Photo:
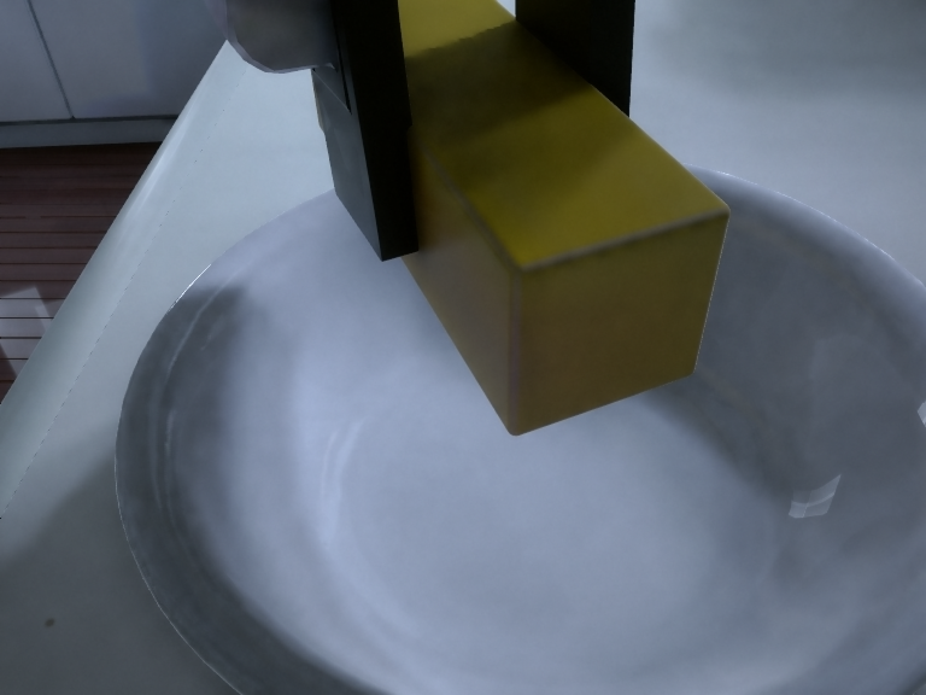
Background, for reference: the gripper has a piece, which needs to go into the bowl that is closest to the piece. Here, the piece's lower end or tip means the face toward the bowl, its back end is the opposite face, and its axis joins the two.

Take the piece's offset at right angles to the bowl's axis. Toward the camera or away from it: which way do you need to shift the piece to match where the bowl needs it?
Toward
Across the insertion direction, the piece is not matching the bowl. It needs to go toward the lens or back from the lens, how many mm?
Toward the lens, 7.4 mm.
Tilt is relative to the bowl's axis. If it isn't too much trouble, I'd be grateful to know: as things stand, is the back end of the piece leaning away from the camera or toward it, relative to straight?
Toward
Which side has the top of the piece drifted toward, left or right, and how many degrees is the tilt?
Right, 2°
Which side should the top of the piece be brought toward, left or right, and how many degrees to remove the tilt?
Left, 2°
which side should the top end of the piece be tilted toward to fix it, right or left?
left
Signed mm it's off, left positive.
11.3 mm
